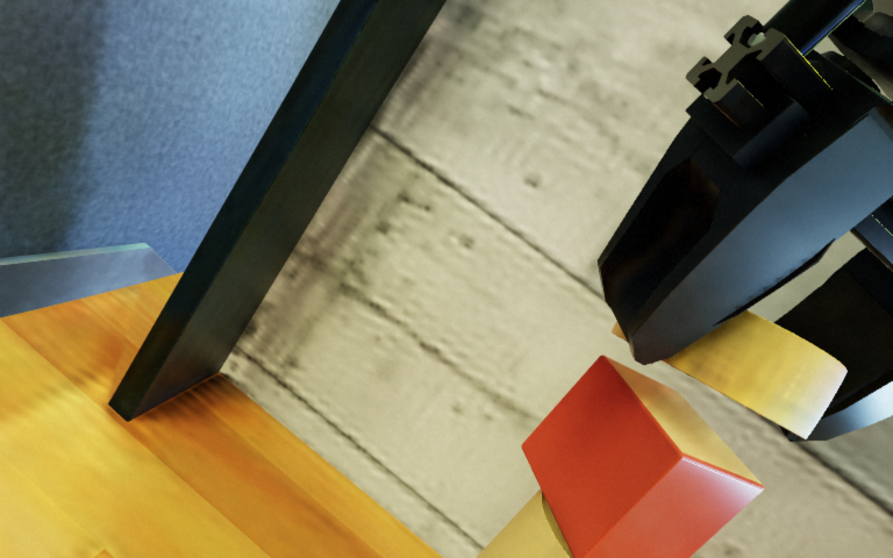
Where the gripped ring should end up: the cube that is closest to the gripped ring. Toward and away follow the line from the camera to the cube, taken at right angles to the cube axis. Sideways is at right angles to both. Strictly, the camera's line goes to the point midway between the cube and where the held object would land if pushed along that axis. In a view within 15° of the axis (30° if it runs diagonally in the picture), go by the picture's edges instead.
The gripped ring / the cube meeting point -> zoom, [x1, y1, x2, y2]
[553, 190, 893, 530]
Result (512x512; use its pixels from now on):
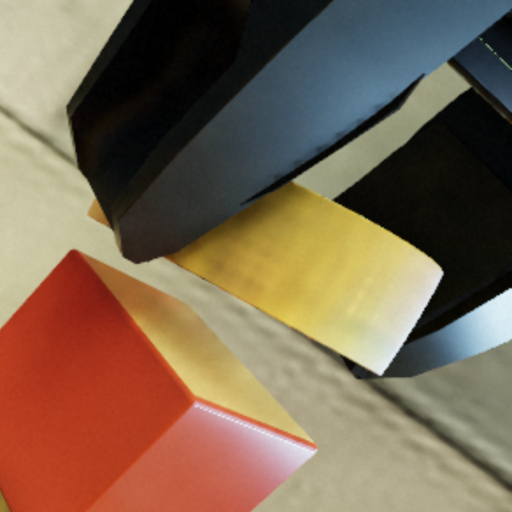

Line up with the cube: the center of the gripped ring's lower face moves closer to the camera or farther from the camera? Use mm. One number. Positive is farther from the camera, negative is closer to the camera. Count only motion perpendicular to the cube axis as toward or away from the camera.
-1

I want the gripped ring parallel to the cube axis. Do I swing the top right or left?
right

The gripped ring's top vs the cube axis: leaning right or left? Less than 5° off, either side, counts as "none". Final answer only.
left

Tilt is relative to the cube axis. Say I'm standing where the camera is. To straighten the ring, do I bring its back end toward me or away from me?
Toward

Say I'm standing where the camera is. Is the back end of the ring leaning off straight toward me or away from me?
Away
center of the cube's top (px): (191, 342)
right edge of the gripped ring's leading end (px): (379, 375)
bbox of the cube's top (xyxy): [70, 243, 323, 450]
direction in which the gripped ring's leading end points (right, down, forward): [-0.48, 0.88, 0.06]
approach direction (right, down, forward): [-0.56, 0.77, 0.30]
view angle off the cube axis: 77°
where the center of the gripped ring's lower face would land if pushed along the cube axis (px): (179, 329)
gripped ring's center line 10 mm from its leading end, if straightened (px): (272, 236)
